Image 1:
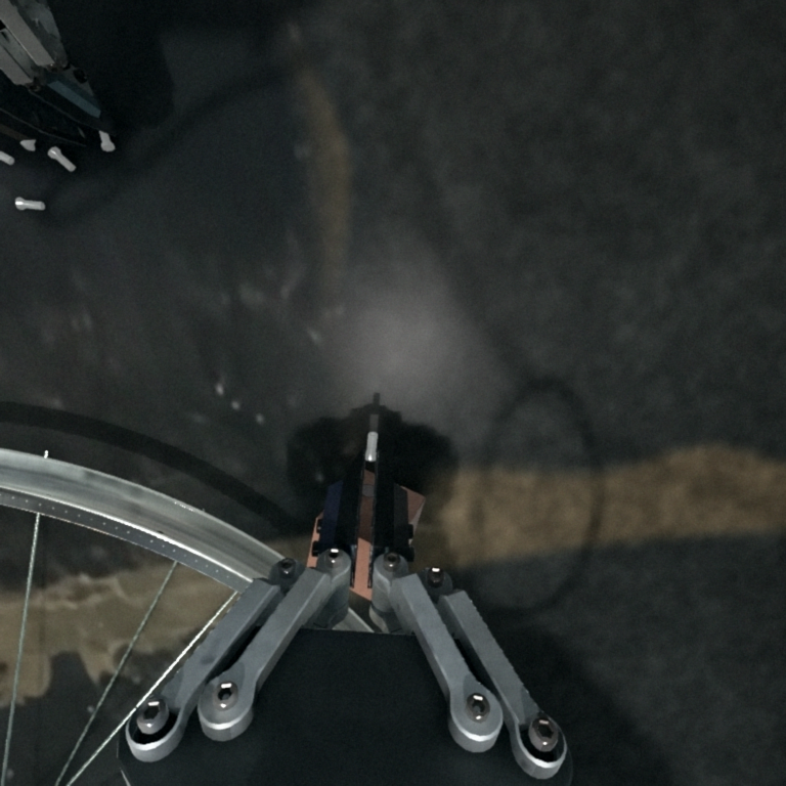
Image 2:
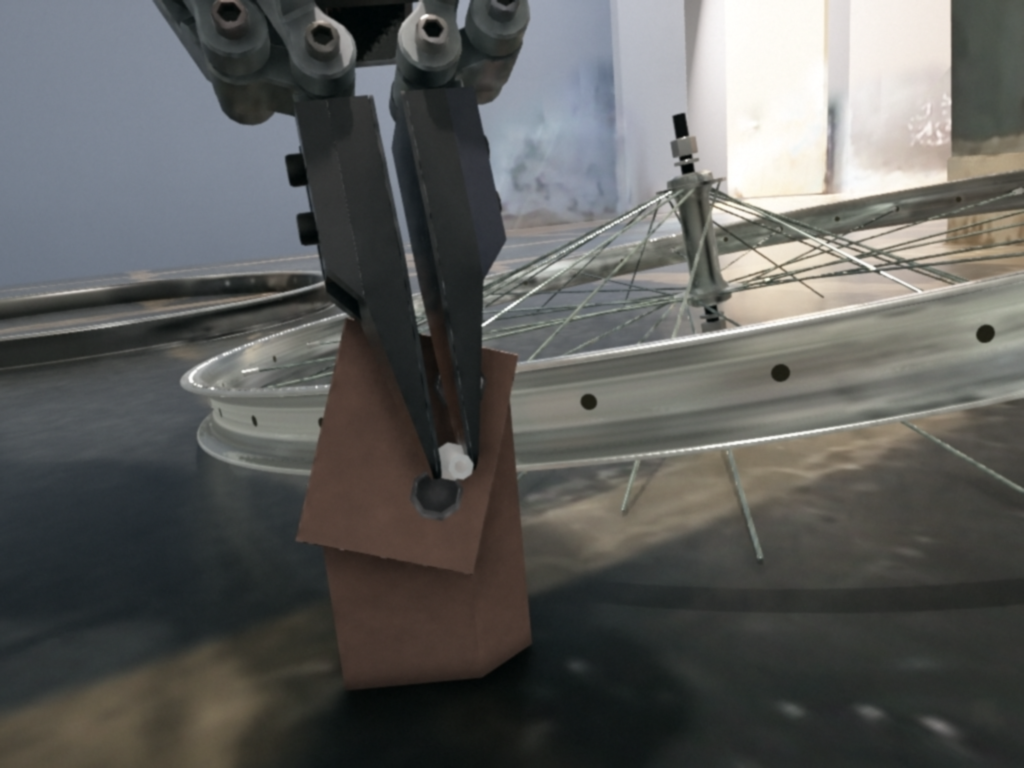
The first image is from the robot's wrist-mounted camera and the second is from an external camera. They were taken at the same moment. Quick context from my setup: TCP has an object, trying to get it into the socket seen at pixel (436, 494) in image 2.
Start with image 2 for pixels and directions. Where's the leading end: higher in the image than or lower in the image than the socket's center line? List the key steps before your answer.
Leading end at [449, 460], socket at [436, 494]
Gap along the axis ≈ 22.0 mm
Pushed straight in, it lands at [448, 454]
Its miss has a component of 39.6 px toward the top of the picture
Scale that way ≈ 5.24 px/mm
Offset = 39.6 / 5.24 = 7.6 mm
Final answer: Higher
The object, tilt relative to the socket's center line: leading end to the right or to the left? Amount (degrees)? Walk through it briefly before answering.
Leading end at [449, 460]
10 mm back along its center line: [458, 465]
If it were straight, that would be at [450, 464]
The difference has a component of 8.5 px to the right
At about 6.66 px/mm, that's 8.5 / 6.66 = 1.3 mm
Its tail end leans asin(1.3 / 10) = 7° that way, so its leading end points to the left
Final answer: Left, 7 degrees
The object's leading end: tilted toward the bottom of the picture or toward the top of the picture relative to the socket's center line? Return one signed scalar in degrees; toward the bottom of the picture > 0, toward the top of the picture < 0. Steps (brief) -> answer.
Leading end at [449, 460]
10 mm back along its center line: [458, 465]
If it were straight, that would be at [450, 464]
The difference has a component of 1.1 px toward the bottom of the picture
At about 6.67 px/mm, that's 1.1 / 6.67 = 0.2 mm
Its tail end leans asin(0.2 / 10) = 1° that way, so its leading end points toward the top of the picture
Final answer: -1
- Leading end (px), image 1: [370, 459]
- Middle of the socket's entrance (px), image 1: [368, 490]
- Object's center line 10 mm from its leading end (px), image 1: [372, 438]
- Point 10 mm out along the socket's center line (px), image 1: [373, 473]
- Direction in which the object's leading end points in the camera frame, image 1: [-0.11, 0.91, 0.40]
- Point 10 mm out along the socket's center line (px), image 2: [436, 499]
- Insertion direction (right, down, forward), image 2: [-0.09, 0.04, 0.99]
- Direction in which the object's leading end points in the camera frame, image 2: [-0.22, 0.03, 0.98]
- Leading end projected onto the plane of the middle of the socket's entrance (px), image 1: [360, 499]
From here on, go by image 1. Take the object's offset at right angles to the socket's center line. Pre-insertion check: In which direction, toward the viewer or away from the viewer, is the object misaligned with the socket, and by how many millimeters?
Toward the viewer, 7.3 mm
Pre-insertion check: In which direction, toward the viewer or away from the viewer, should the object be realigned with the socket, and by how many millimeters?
Away from the viewer, 7.3 mm
